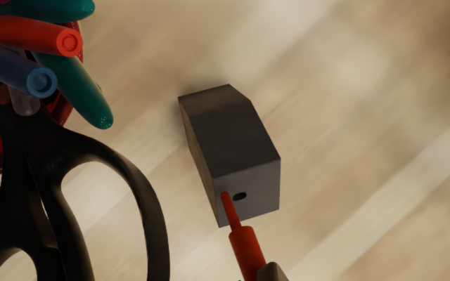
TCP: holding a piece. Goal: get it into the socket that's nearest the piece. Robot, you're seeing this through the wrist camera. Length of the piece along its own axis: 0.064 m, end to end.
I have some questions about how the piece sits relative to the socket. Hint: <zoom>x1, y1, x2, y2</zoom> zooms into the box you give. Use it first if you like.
<zoom>180, 180, 280, 280</zoom>
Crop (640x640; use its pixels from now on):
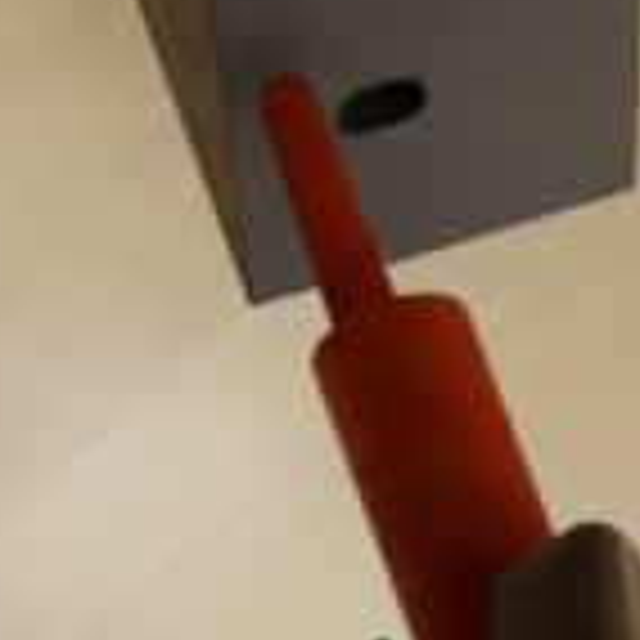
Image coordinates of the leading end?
[279, 82]
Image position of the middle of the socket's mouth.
[381, 106]
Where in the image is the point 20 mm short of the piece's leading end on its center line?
[378, 346]
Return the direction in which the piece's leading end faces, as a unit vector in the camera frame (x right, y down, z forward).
[-0.29, -0.71, 0.65]
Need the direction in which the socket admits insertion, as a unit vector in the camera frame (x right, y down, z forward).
[-0.31, -0.70, 0.64]
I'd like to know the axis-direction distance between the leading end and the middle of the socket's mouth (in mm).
1.6
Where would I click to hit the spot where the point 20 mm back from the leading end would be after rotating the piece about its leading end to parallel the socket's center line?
[384, 344]
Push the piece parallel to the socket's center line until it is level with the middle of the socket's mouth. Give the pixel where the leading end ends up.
[271, 62]
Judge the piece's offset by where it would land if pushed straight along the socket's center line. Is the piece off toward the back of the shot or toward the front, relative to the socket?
Toward the front
